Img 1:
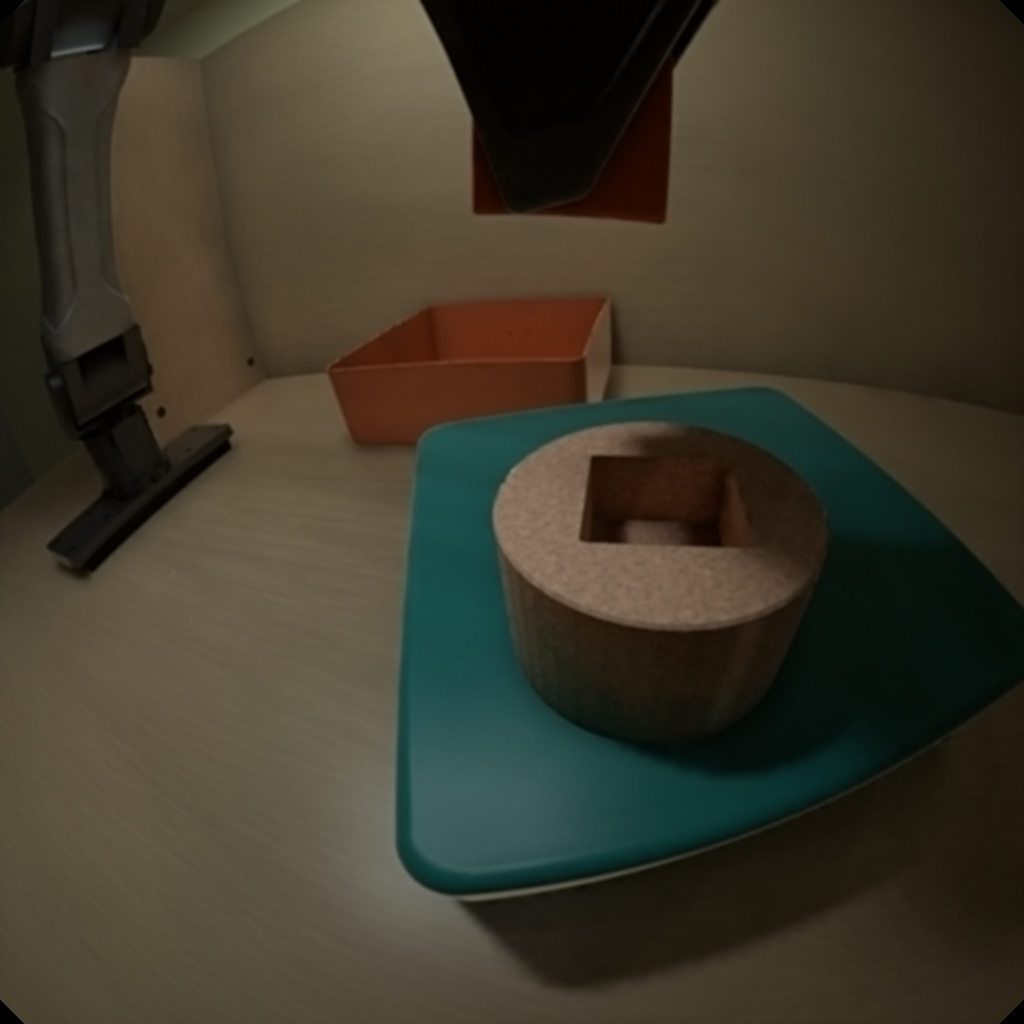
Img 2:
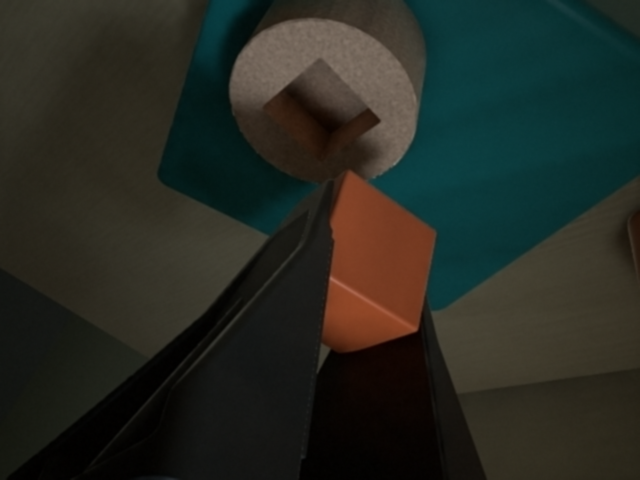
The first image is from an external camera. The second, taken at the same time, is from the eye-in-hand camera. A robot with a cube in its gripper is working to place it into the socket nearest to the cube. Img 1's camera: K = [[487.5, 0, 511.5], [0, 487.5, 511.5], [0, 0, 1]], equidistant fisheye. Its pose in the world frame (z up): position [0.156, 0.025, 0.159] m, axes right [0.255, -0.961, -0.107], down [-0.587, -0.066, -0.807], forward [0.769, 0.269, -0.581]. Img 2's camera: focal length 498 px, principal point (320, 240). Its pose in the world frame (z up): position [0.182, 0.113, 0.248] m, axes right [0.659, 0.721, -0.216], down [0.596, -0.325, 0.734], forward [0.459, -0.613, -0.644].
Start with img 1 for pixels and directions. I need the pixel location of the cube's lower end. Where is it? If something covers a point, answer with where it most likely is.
(564, 215)
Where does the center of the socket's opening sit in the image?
(663, 495)
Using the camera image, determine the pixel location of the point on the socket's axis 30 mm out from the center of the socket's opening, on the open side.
(671, 343)
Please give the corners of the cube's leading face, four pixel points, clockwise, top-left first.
(471, 215), (488, 213), (631, 219), (667, 226)
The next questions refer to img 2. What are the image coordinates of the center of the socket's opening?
(320, 114)
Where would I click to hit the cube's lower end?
(359, 223)
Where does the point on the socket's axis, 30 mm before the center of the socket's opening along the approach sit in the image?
(299, 170)
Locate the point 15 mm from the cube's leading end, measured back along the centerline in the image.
(345, 268)
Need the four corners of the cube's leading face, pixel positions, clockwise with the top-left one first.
(287, 216), (348, 166), (438, 230), (367, 267)
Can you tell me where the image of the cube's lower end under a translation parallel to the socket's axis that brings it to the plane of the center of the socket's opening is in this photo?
(384, 114)
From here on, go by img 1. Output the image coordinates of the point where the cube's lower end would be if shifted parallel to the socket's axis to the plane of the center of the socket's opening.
(580, 458)
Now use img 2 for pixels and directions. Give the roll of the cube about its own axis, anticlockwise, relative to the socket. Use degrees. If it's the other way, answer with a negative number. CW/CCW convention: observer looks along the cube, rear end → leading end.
9
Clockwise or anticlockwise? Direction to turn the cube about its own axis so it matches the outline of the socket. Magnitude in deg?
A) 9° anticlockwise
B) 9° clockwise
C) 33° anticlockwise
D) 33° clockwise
B
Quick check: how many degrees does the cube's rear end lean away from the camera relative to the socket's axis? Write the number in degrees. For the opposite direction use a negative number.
6
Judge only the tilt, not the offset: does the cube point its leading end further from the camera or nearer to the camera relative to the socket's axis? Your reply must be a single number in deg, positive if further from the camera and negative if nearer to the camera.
-6
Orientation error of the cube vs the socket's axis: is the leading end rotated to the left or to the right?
Right
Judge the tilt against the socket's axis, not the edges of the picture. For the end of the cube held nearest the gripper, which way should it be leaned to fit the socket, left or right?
right
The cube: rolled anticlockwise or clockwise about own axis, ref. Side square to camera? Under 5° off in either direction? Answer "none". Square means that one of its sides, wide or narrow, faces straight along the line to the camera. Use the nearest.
Clockwise
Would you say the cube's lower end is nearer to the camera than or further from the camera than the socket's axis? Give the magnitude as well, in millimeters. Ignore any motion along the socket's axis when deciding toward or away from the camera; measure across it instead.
7.5 mm nearer
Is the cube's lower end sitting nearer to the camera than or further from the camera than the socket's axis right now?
Nearer
